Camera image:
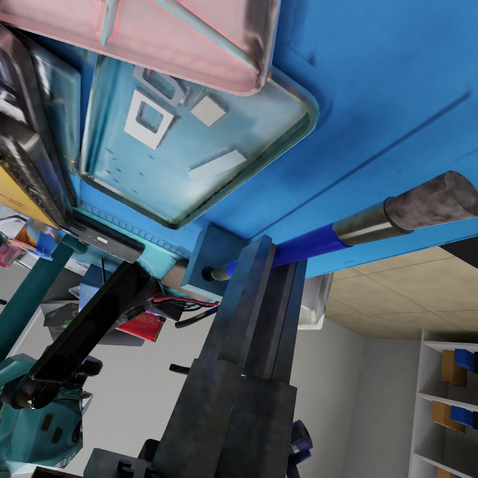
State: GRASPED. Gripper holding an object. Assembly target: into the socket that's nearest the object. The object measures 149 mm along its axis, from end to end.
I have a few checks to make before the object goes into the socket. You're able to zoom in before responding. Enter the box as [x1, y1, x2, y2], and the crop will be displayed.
[160, 240, 260, 340]
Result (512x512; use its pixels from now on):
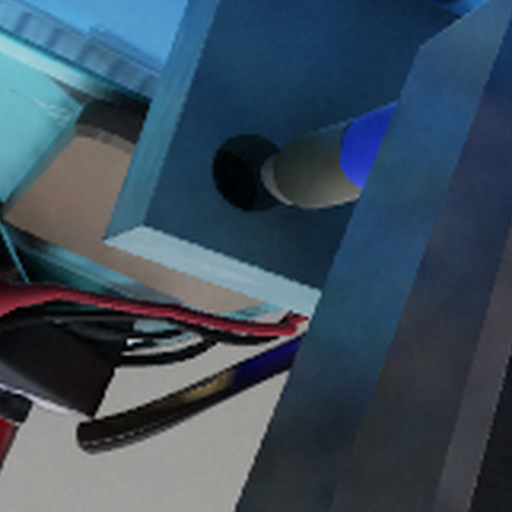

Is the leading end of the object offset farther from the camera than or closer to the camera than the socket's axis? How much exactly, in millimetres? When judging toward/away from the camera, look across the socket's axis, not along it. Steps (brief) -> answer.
Leading end at [290, 180], socket at [251, 172]
Gap along the axis ≈ 3.2 mm
Pushed straight in, it lands at [281, 183]
Its miss has a component of 24.5 px farther from the camera
Scale that way ≈ 7.31 px/mm
Offset = 24.5 / 7.31 = 3.4 mm
=> 3.4 mm farther

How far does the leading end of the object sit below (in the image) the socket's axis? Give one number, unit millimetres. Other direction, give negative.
2.7
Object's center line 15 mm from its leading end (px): [333, 165]
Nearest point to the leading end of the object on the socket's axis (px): [259, 169]
